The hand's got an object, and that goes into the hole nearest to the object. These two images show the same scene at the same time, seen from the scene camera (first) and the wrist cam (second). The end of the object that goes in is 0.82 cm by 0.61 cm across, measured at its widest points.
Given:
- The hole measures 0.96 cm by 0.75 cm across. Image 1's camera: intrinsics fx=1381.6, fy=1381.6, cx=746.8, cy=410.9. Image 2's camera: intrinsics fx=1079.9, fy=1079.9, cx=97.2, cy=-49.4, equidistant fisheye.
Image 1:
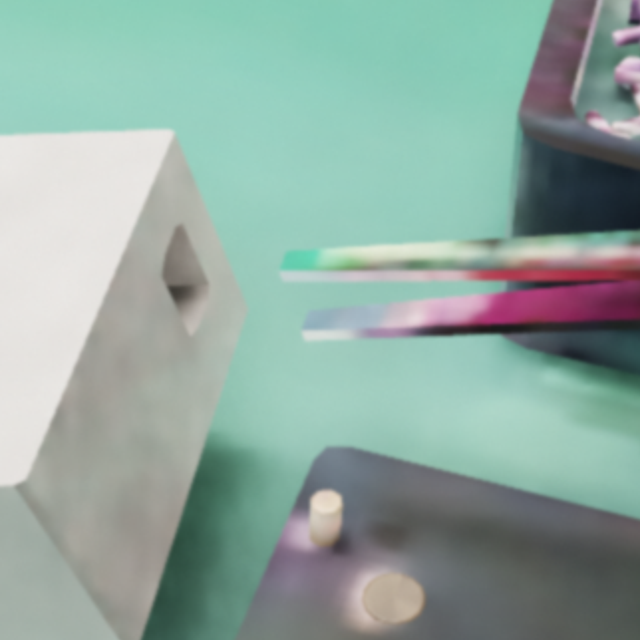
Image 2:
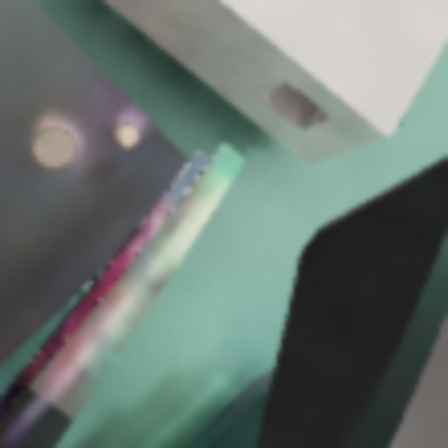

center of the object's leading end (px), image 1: (294,296)
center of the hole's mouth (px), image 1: (186,280)
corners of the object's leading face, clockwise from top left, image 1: (286,250), (310,320), (302,341), (278,271)
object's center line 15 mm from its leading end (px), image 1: (453,287)
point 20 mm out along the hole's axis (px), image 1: (390,273)
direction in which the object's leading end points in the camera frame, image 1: [-1.00, 0.05, 0.03]
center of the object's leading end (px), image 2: (221,154)
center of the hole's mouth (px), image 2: (295,107)
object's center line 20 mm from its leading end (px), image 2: (130,284)
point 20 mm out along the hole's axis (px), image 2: (211,230)
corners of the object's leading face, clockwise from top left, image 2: (197,150), (226,142), (245,159), (216,165)
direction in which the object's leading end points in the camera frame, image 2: [0.57, -0.70, 0.42]
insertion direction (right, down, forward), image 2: [0.58, -0.71, 0.40]
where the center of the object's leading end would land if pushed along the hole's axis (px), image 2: (272,80)
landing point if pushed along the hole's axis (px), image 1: (166,301)
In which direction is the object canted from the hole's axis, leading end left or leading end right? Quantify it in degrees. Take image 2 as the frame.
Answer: 1° left
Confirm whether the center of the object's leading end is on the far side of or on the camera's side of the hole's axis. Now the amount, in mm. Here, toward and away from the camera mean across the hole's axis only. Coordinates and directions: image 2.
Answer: 2.9 mm to the camera's side
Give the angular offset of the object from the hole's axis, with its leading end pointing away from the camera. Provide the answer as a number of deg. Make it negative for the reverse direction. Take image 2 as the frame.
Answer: 1
